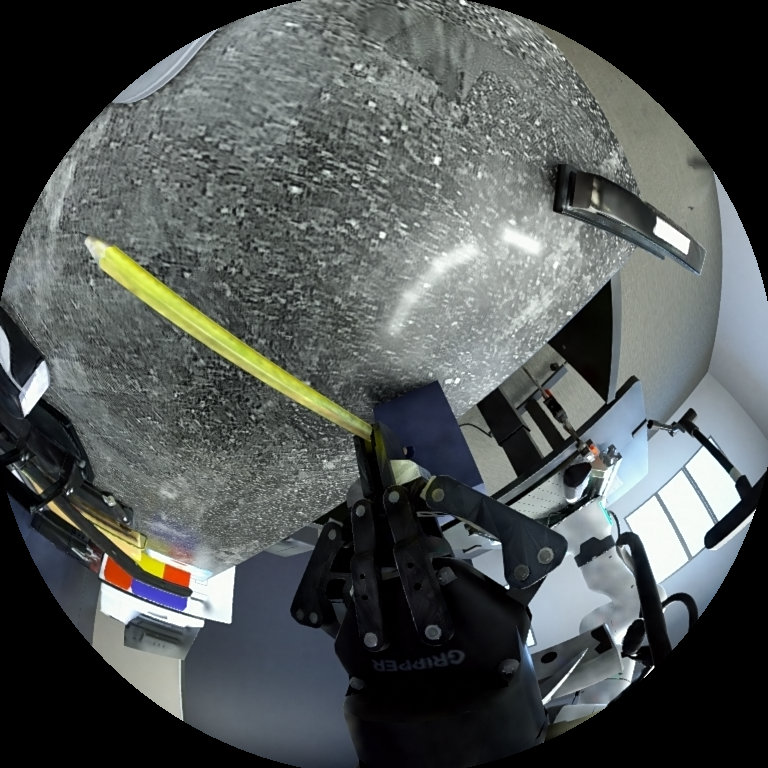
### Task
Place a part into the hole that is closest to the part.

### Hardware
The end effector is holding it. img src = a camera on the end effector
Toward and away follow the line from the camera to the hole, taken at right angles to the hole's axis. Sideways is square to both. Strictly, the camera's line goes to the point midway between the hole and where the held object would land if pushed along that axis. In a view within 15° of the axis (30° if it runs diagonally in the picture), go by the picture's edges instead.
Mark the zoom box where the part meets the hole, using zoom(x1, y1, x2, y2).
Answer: zoom(350, 420, 450, 520)
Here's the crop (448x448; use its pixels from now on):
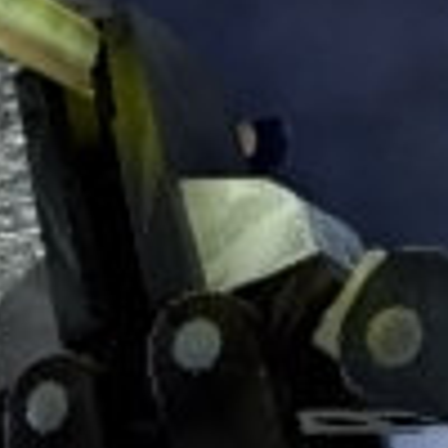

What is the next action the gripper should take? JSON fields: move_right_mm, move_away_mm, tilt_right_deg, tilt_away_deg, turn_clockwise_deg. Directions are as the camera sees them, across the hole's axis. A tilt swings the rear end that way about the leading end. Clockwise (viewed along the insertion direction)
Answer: {"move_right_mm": 2.1, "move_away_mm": 1.2, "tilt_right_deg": 13, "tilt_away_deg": 9, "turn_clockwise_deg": 0}

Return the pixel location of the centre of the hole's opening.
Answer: x=256, y=144

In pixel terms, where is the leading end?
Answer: x=238, y=143

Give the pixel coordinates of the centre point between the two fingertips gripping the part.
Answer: x=119, y=65

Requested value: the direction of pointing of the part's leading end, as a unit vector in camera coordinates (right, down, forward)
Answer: [0.52, 0.45, 0.72]

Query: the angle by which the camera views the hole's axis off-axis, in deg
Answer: 38 deg

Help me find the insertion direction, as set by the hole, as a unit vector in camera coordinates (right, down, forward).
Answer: [0.41, 0.68, 0.60]

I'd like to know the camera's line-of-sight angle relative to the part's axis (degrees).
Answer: 32 deg

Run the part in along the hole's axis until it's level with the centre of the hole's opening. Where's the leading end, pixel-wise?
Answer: x=248, y=158

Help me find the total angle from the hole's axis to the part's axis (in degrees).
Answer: 16 deg
